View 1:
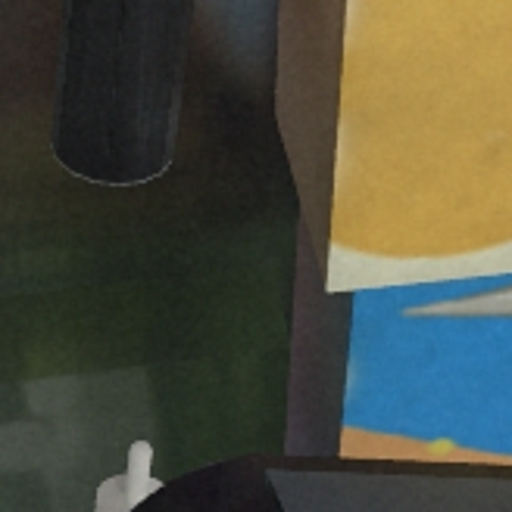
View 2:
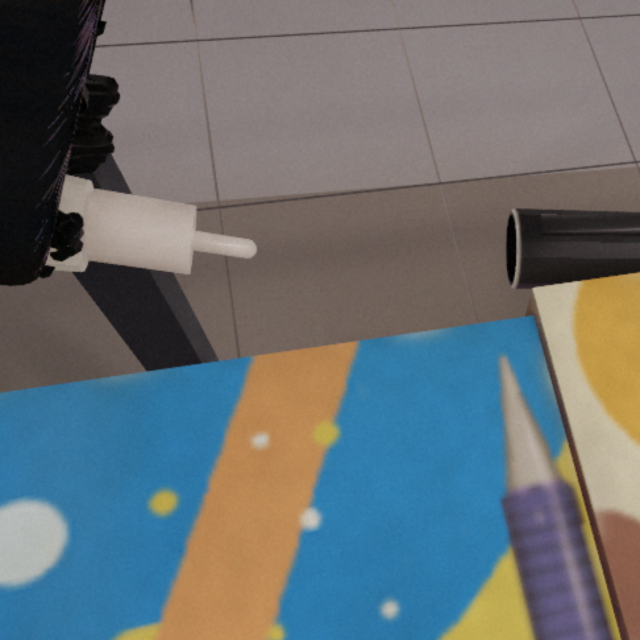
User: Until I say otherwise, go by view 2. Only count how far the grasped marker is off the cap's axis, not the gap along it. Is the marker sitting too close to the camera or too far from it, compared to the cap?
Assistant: Too close
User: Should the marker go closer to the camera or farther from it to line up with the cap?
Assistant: Farther
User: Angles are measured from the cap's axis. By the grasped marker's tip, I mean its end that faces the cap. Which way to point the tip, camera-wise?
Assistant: Toward the camera.
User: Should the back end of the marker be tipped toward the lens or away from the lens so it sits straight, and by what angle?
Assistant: Away from the lens, 12°
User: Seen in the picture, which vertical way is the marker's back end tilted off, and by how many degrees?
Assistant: Up, 9°
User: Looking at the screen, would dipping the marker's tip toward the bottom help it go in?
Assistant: No
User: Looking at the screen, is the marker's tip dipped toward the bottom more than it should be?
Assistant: Yes
